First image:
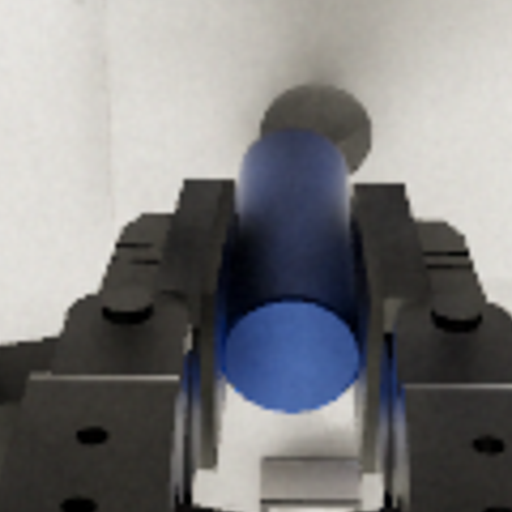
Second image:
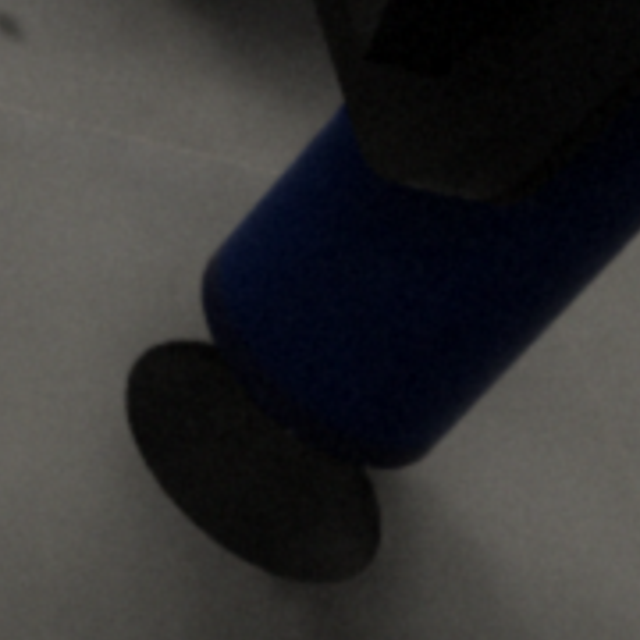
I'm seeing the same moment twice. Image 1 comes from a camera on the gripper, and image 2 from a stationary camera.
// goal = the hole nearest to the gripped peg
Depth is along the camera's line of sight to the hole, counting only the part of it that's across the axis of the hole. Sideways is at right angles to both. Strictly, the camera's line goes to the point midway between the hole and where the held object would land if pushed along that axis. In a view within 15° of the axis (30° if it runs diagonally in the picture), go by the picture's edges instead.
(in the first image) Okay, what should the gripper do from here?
Shift the gripped peg 3.3 mm to the right and 4.5 mm toward the viewer. Then guide it straight in.
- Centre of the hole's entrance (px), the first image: x=316, y=135
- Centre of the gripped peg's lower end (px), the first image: x=293, y=175
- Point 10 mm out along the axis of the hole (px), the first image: x=316, y=164
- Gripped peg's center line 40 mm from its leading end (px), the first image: x=291, y=317
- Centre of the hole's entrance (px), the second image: x=255, y=460
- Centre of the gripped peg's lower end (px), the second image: x=317, y=357
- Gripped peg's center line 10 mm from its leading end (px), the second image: x=423, y=240
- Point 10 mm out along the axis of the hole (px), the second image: x=361, y=343
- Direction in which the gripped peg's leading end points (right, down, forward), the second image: [-0.54, 0.53, 0.66]
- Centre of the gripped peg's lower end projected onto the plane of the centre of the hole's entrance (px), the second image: x=275, y=405
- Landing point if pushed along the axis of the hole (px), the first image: x=293, y=162
